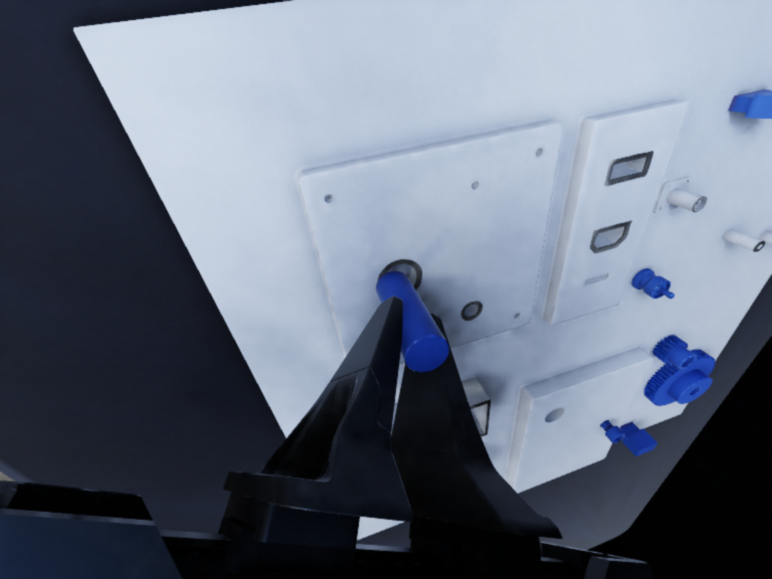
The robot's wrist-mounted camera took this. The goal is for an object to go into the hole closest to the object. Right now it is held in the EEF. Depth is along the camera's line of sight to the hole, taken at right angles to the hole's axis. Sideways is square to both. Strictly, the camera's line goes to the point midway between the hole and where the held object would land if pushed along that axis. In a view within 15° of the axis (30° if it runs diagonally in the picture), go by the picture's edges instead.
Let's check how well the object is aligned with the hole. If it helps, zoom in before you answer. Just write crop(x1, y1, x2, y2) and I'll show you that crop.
crop(310, 250, 490, 430)
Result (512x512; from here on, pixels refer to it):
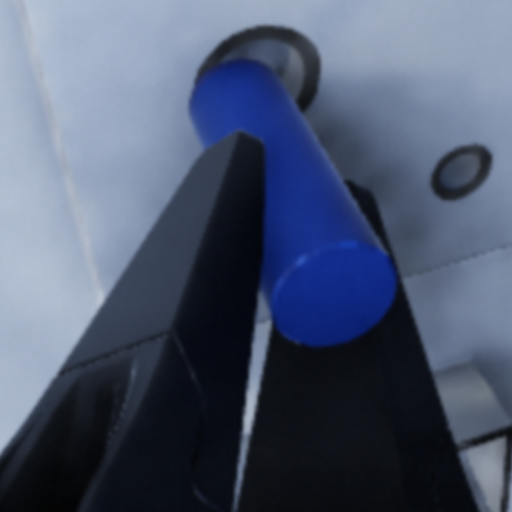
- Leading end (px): (236, 101)
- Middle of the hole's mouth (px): (257, 85)
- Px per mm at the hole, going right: 6.1
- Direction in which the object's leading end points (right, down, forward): [-0.22, -0.49, 0.85]
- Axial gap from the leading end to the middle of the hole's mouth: 1.4 mm
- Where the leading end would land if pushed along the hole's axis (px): (233, 97)
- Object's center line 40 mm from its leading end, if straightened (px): (327, 265)
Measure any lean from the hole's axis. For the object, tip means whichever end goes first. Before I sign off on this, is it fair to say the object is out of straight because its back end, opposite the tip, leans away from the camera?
No
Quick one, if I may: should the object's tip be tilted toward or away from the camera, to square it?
Toward
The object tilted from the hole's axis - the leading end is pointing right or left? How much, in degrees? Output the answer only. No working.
Right, 1°
